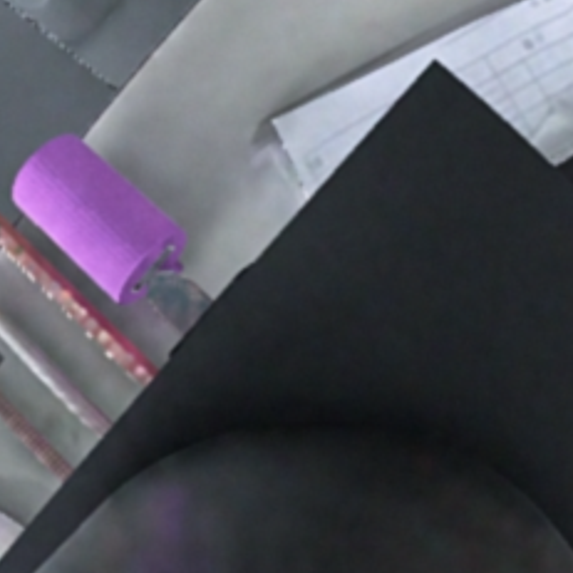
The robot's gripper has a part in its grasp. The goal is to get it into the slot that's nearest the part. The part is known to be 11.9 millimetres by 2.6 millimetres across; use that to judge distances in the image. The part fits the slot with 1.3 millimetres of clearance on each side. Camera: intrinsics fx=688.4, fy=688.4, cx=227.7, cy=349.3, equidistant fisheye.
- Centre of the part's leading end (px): (151, 276)
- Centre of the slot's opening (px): (153, 269)
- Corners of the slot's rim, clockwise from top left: (168, 246), (174, 248), (139, 290), (131, 290)
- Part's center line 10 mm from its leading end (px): (180, 302)
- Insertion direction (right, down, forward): [-0.72, -0.68, 0.13]
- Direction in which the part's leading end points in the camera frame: [-0.72, -0.68, 0.14]
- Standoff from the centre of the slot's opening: 0.25 cm
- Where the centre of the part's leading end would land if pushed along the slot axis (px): (144, 269)
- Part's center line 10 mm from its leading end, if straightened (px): (180, 302)
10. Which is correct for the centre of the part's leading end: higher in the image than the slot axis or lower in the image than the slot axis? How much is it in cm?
Lower, 0.16 cm
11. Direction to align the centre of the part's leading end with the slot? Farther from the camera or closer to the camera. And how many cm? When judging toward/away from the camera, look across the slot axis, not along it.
Hard to tell from this view: probably between 0.40 cm farther and 1.30 cm farther. I'd look again from closer, or from another side.
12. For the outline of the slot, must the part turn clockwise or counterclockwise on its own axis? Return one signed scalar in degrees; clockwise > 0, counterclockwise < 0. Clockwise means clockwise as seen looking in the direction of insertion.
-9
